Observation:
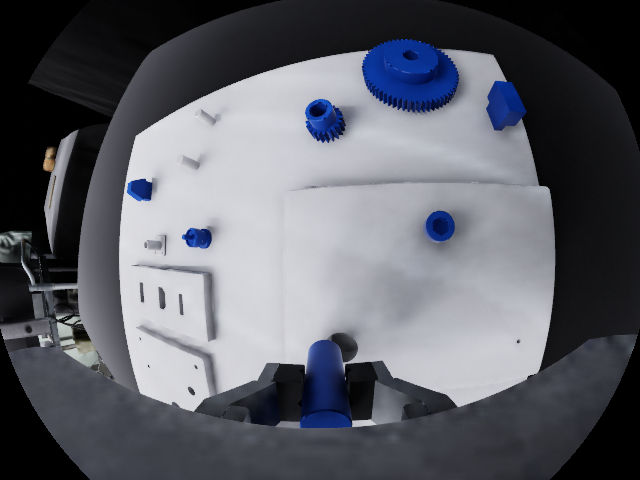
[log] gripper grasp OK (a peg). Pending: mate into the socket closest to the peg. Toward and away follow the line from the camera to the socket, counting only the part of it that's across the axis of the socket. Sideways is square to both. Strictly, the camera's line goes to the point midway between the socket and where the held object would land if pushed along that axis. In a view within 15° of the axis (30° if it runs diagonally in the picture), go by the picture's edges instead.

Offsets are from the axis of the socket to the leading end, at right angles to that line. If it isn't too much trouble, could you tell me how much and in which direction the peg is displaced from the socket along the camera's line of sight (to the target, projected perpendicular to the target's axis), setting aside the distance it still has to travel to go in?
4 mm away from the camera
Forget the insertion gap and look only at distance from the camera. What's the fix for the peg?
Move it toward the camera.
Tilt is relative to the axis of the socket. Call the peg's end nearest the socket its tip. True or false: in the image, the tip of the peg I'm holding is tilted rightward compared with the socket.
False
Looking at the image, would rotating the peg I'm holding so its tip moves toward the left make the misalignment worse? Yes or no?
Yes
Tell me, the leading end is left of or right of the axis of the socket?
Left
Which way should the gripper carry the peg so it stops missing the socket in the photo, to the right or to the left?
It should carry it to the right.
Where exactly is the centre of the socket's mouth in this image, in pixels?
[341, 348]
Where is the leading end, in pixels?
[324, 353]
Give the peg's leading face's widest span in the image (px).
33
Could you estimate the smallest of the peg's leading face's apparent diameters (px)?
27
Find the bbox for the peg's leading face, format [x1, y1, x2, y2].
[308, 339, 341, 366]
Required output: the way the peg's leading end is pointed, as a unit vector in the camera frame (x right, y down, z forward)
[0.01, -0.02, 1.00]
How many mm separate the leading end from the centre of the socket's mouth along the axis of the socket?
6 mm
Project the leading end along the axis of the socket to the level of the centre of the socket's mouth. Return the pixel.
[328, 348]
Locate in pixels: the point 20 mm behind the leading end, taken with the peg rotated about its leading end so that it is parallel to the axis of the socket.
[311, 372]
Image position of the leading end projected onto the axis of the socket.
[338, 353]
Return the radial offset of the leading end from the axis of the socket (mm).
7
